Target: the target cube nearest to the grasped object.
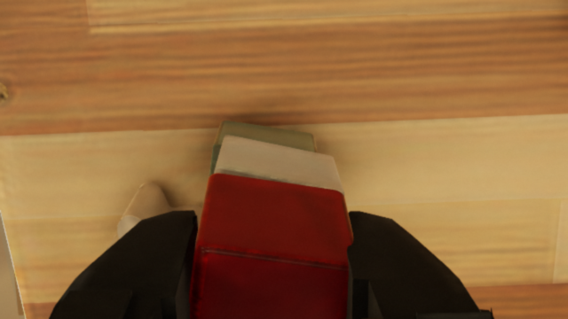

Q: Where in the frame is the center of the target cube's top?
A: (267, 237)
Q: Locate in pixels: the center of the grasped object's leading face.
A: (267, 238)
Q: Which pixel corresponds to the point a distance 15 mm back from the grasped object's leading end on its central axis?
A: (266, 278)
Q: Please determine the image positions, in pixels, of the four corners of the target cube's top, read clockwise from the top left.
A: (213, 165), (346, 192), (317, 304), (191, 281)
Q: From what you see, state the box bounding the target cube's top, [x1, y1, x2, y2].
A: [191, 165, 346, 304]
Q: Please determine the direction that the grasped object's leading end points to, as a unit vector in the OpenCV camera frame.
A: [-0.01, -0.43, 0.90]
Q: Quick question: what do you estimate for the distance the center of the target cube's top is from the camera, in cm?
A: 14.8 cm
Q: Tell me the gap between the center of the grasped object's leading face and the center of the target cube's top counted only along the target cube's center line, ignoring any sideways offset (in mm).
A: 4.3
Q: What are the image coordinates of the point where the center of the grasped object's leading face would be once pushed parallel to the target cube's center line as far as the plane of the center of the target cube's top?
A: (267, 230)
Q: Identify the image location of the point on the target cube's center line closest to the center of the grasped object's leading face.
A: (267, 245)
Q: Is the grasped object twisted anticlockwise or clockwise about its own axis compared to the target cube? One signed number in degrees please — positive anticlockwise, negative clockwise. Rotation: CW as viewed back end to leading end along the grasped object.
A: 3
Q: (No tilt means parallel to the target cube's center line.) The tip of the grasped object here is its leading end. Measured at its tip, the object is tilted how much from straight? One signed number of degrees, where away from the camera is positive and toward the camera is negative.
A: -8°
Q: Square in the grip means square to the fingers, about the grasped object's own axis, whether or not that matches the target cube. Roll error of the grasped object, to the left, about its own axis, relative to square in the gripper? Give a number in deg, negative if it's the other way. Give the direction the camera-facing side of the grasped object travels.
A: -10
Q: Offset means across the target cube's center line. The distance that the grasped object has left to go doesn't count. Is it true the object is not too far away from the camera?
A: Yes
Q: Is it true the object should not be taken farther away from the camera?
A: No
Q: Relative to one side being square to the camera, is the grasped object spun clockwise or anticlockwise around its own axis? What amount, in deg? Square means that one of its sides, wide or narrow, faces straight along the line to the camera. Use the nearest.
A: 8° clockwise
